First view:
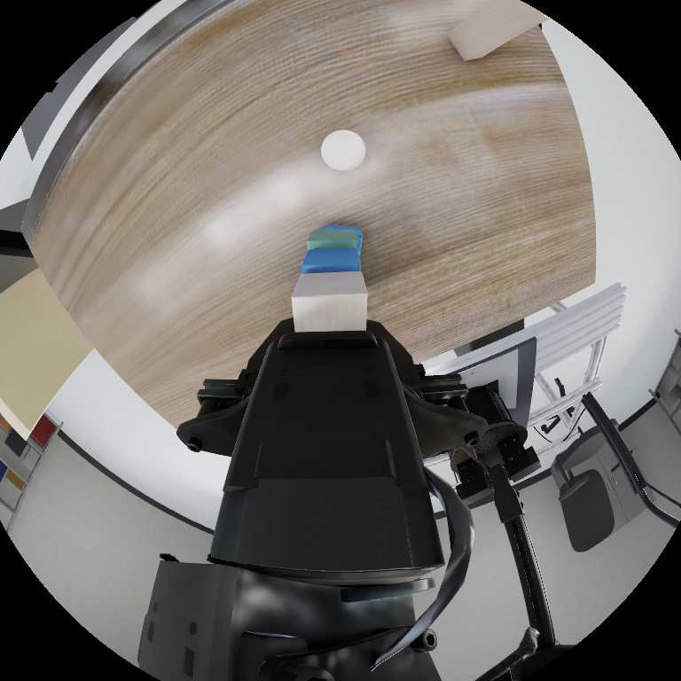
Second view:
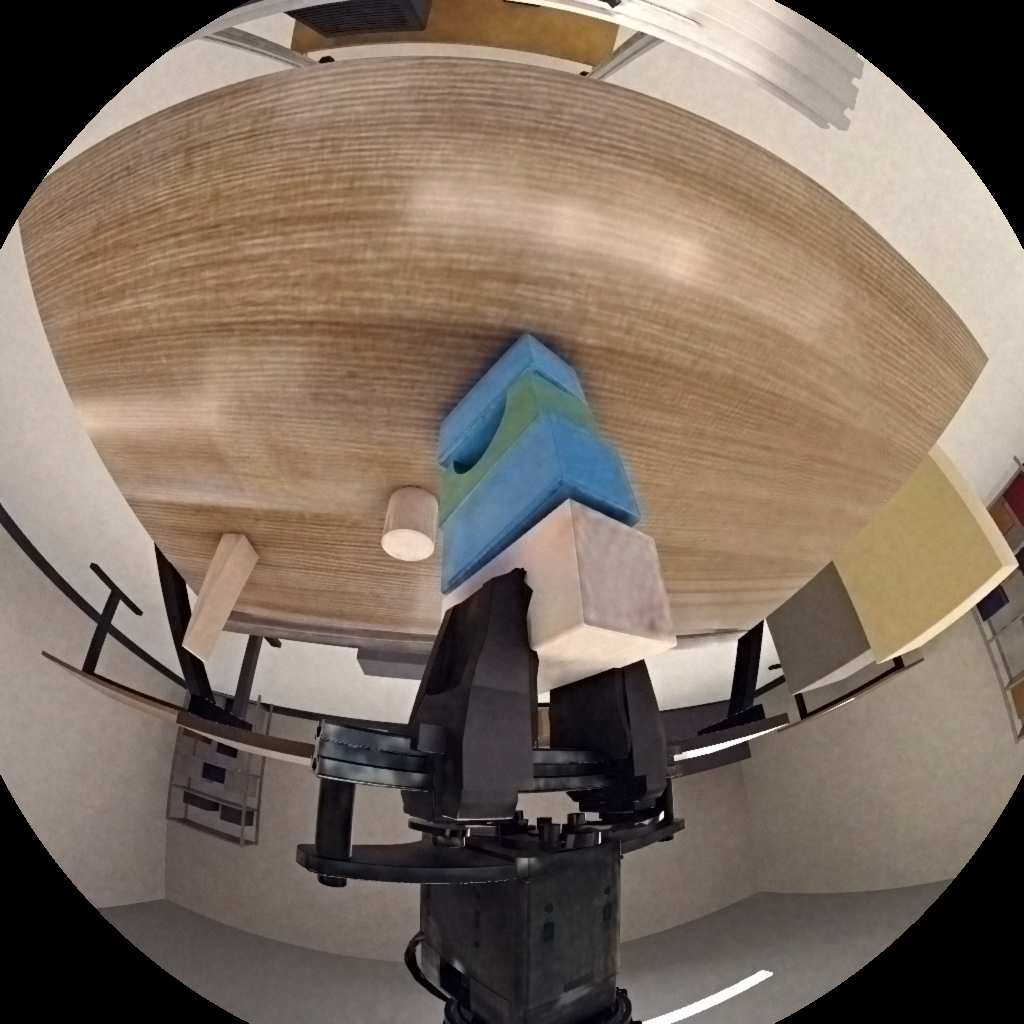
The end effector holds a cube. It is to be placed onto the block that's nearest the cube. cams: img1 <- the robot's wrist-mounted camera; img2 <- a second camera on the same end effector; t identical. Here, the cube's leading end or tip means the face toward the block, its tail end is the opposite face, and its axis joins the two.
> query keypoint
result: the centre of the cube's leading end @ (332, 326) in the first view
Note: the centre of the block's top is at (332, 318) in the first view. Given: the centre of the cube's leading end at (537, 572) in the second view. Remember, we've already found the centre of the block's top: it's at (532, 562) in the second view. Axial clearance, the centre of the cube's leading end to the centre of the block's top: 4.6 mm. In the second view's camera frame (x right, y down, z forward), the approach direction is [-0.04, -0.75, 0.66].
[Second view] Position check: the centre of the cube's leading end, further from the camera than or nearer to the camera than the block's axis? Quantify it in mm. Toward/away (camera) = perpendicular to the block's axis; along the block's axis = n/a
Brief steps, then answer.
The second view: leading end at (537, 572), block at (532, 562)
The first view: leading end at (332, 326), block at (332, 318)
Let g be the gap along the axis, d the offset away from the second view's camera, and s the offset to the right in the second view
s ≈ 1.3 mm
In the second view it looks 2.9 mm out along the axis: 0.83 g + 0.55 d = 2.9
In the first view it looks 4.1 mm out along the axis: 0.51 g - 0.63 d + 0.59 s = 4.1
Solving: g = 4.6 mm, d = -1.6 mm
Final answer: 1.6 mm nearer
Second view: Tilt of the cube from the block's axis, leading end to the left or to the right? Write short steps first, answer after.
Leading end at (537, 572)
20 mm back along its center line: (541, 639)
If it were straight, that would be at (543, 638)
The difference has a component of 2.9 px to the left
At about 3.93 px/mm, that's 2.9 / 3.93 = 0.7 mm
Its tail end leans asin(0.7 / 20) = 2° that way, so its leading end points to the right
Final answer: Right
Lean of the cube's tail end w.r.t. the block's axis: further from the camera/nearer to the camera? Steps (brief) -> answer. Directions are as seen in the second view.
Leading end at (537, 572)
20 mm back along its center line: (541, 639)
If it were straight, that would be at (543, 638)
The difference has a component of 1.3 px further from the camera
At about 1.48 px/mm, that's 1.3 / 1.48 = 0.9 mm
Its tail end leans asin(0.9 / 20) = 3° that way, so its leading end points nearer to the camera
Final answer: Further
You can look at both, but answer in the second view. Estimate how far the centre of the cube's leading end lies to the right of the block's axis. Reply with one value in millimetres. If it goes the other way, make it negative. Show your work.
Leading end at (537, 572), block at (532, 562)
Gap along the axis ≈ 4.6 mm
Pushed straight on, it lands at (536, 559)
Its miss has a component of 4.6 px to the right
Scale that way ≈ 3.47 px/mm
Offset = 4.6 / 3.47 = 1.3 mm
Final answer: 1.3
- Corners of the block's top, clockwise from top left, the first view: (300, 264), (361, 263), (358, 362), (310, 363)
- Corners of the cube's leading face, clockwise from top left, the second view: (442, 598), (570, 494), (653, 537), (517, 619)
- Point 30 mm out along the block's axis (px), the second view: (540, 660)
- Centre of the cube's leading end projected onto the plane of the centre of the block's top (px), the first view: (332, 321)
